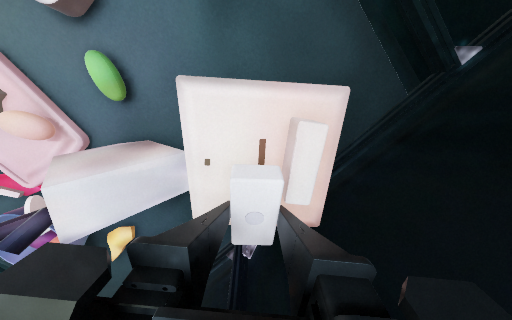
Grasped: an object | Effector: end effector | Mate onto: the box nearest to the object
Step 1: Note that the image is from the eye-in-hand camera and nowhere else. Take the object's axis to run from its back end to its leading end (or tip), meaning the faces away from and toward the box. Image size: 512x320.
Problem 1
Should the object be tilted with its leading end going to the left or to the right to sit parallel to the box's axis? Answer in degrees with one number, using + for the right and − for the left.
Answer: -1
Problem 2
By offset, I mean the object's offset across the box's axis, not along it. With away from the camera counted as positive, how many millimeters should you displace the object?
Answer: -26.2 mm
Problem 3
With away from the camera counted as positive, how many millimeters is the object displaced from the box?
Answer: 26.2 mm
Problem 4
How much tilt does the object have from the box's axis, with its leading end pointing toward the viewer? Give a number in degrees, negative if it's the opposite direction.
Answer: +10
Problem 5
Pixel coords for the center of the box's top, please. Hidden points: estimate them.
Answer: (260,164)
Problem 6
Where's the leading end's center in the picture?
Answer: (254,199)
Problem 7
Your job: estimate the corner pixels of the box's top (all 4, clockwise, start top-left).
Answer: (174,74), (352,84), (319,227), (191,225)
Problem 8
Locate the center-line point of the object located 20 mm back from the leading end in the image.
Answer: (254,216)
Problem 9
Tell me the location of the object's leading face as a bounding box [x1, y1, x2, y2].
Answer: [232, 163, 280, 226]
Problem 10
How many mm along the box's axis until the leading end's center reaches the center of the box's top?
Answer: Hard to tell from this far: about 16 to 33 mm. A closer look would help.
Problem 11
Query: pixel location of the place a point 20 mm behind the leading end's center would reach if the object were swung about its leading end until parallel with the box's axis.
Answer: (254,212)
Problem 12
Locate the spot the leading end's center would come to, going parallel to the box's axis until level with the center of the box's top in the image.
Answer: (253,188)
